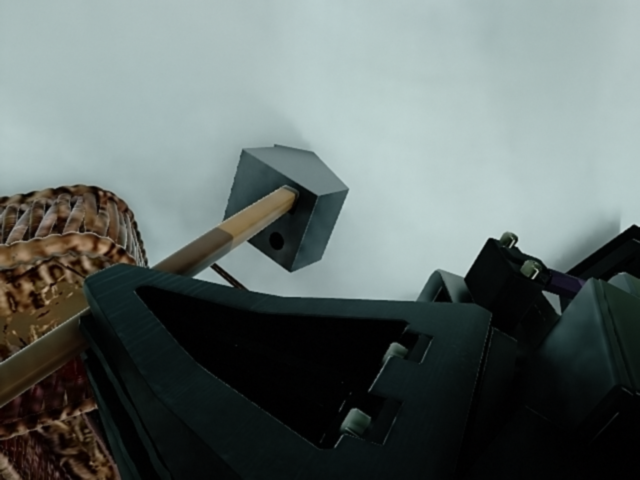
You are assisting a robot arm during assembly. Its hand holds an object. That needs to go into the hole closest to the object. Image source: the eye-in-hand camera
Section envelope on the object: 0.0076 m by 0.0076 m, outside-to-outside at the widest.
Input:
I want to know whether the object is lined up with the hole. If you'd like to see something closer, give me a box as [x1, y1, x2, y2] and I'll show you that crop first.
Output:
[230, 140, 330, 240]
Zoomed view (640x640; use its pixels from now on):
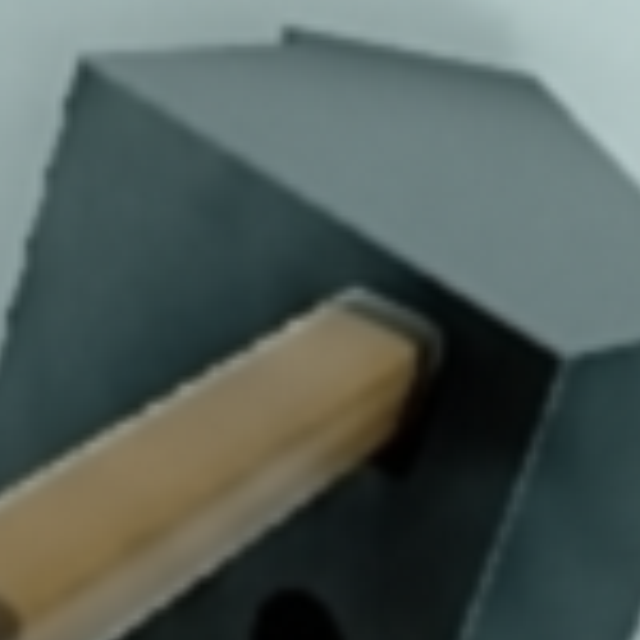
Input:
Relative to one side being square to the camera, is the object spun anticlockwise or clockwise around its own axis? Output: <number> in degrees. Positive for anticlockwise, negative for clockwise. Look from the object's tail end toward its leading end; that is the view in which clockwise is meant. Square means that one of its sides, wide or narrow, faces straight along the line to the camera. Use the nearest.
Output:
+34
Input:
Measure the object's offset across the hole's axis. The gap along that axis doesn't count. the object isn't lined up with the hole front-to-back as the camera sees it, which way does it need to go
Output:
back, away from the camera
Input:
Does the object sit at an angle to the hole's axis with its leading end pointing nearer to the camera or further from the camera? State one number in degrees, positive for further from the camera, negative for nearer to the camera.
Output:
+13
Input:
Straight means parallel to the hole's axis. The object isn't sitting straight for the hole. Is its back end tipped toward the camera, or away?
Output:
Toward
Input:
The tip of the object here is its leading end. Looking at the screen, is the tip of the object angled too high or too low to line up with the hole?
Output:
Too high
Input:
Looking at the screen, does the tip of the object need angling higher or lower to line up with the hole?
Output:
Lower
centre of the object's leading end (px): (385,353)
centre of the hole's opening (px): (380,404)
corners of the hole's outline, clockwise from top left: (353,321), (445,379), (407,487), (317,429)
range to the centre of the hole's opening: 19.2 cm
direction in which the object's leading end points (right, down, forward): [0.32, -0.34, 0.89]
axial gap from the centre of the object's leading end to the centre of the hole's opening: 1.4 mm
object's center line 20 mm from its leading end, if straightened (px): (182,394)
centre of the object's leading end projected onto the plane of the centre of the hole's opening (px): (398,350)
